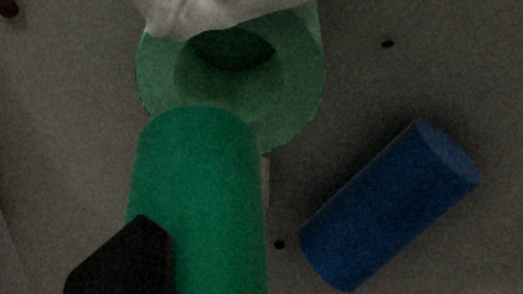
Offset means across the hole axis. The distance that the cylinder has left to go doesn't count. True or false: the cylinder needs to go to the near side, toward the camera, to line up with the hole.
True
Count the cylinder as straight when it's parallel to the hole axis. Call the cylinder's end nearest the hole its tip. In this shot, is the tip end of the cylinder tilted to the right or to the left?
It's tilted to the left.
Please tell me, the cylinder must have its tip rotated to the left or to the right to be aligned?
To the right.
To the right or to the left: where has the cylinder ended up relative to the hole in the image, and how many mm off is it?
To the left, 5 mm
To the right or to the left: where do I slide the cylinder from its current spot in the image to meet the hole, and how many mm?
To the right, 5 mm
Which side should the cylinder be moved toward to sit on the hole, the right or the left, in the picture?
right
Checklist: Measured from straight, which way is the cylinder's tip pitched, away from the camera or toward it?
The tip is pitched 7° toward the camera.
